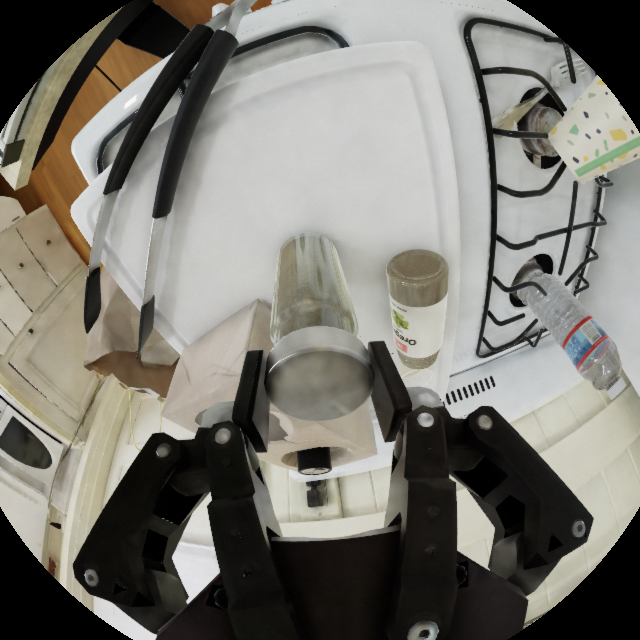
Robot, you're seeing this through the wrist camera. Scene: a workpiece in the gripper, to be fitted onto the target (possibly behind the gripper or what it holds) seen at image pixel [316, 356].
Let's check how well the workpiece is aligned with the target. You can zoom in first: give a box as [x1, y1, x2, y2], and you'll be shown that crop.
[250, 320, 400, 470]
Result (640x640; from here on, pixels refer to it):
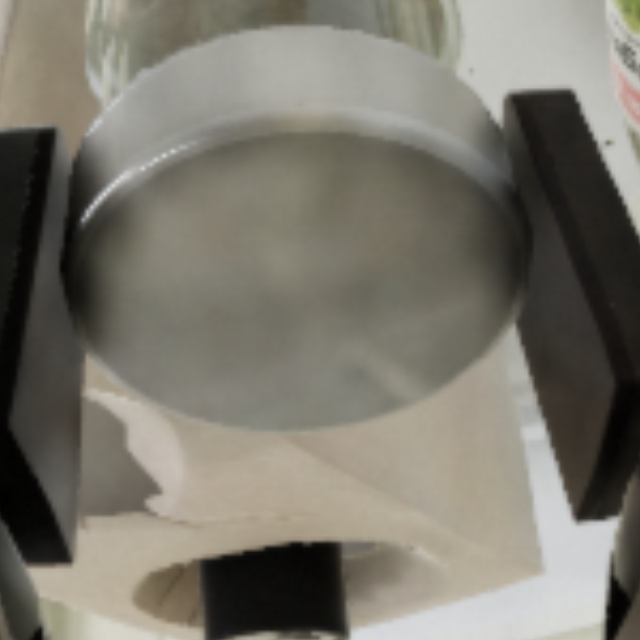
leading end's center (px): [291, 207]
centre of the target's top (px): [284, 157]
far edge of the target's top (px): [294, 261]
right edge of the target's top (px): [468, 138]
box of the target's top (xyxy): [97, 22, 467, 262]
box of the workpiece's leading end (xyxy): [69, 23, 508, 347]
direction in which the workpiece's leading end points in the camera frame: [-0.07, -0.54, 0.84]
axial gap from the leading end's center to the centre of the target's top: 7 mm
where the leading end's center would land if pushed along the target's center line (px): [286, 158]
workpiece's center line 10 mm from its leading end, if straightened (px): [299, 290]

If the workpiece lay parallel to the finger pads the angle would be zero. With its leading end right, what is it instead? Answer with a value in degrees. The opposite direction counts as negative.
0

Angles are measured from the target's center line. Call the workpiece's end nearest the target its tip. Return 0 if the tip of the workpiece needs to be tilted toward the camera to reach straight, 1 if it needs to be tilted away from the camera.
0

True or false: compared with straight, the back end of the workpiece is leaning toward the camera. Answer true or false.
true
